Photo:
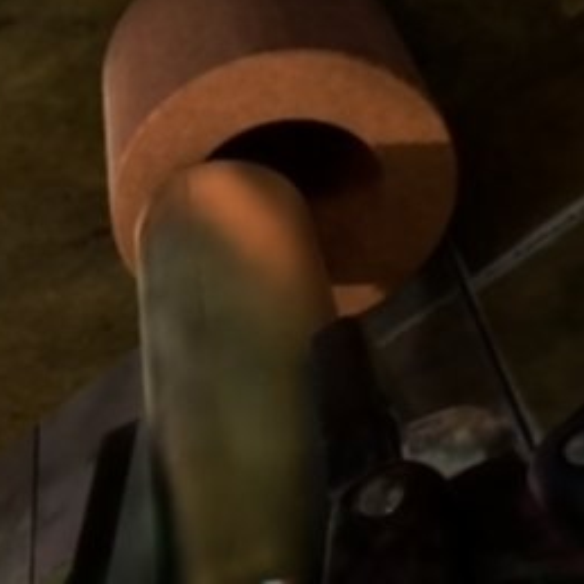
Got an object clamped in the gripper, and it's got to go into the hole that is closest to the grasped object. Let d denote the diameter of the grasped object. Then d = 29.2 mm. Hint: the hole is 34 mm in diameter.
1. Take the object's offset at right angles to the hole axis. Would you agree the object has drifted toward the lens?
No
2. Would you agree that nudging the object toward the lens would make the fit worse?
No
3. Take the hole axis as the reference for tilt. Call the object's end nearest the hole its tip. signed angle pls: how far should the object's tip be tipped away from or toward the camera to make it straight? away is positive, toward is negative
-2°
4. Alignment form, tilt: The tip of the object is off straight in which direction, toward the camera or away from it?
The tip is off straight by 2° away from the camera.
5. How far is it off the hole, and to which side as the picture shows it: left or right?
11.2 mm to the left
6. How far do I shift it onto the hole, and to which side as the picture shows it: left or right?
11.2 mm to the right
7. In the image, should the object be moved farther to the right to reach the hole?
Yes
